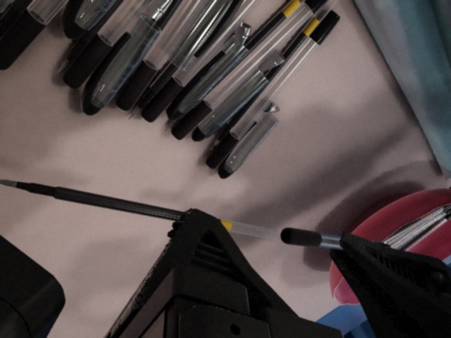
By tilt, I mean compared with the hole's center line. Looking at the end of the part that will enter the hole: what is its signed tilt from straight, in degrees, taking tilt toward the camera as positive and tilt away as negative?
5°
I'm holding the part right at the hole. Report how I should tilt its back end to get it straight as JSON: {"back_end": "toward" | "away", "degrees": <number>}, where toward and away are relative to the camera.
{"back_end": "toward", "degrees": 5}
